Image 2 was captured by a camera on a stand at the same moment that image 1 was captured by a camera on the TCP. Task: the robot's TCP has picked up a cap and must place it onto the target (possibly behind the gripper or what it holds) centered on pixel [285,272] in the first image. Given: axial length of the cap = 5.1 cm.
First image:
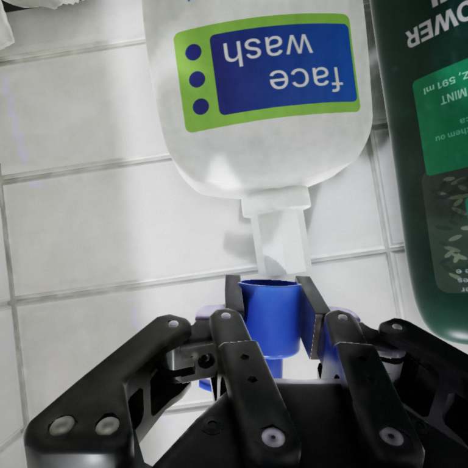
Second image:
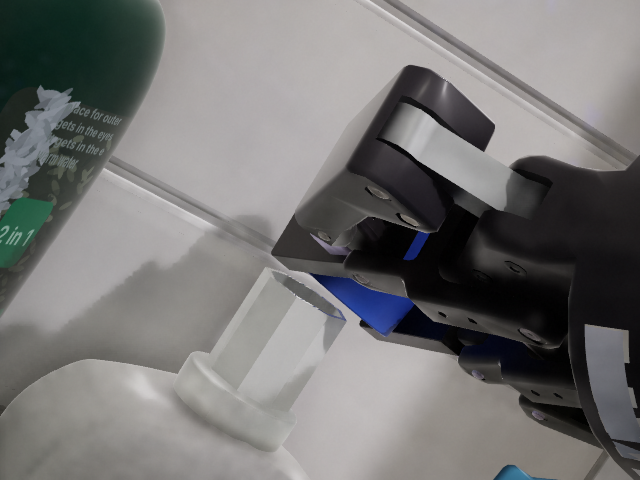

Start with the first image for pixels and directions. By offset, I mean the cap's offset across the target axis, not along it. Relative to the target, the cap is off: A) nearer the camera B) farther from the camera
A
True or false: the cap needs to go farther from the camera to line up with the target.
True
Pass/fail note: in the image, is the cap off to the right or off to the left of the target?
Off to the left
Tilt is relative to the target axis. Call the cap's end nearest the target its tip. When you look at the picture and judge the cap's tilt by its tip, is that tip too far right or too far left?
The tip is too far right.
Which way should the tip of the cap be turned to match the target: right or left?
Left
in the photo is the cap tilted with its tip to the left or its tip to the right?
right
